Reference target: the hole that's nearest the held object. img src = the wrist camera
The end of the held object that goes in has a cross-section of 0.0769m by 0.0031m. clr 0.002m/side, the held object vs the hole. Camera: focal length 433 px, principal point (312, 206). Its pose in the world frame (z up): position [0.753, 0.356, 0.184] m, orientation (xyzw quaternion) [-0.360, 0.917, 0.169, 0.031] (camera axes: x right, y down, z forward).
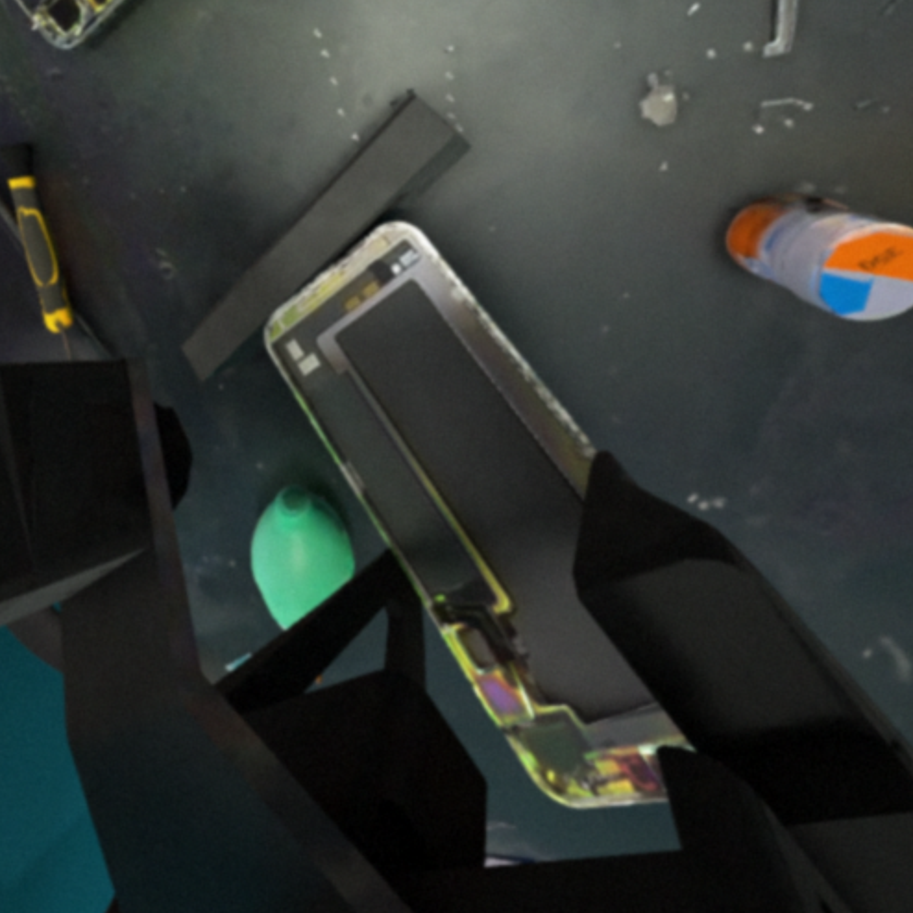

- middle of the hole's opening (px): (333, 263)
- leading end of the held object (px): (322, 271)
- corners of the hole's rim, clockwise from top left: (266, 325), (404, 191), (410, 191), (275, 321)
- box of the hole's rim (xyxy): [266, 191, 410, 325]
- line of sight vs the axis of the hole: 78 degrees
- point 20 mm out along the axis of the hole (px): (365, 304)
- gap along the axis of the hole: 2.1 mm
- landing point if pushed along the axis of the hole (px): (318, 267)

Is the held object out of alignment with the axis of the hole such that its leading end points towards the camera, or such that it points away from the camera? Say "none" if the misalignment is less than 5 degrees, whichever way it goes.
none

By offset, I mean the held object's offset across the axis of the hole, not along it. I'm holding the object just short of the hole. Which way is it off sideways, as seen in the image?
Left.

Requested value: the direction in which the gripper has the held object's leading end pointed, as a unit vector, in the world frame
[0.91, -0.08, -0.40]

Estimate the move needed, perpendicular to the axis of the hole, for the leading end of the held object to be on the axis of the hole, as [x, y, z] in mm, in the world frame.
[-4.8, -0.7, -10.3]

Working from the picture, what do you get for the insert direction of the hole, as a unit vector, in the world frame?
[0.91, 0.00, -0.42]

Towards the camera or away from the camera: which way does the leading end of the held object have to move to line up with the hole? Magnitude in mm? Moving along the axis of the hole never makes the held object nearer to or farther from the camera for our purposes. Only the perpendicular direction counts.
Unclear from this view: somewhere between 5.0 mm away and 19.0 mm away. I'd look again from closer, or from another side.

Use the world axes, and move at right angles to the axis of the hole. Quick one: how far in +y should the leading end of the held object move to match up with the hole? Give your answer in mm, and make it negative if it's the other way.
-0.7

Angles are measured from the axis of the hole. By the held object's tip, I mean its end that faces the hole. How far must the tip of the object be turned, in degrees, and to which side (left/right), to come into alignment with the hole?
4 degrees, left

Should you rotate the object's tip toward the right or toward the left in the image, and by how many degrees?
Toward the left, 4°
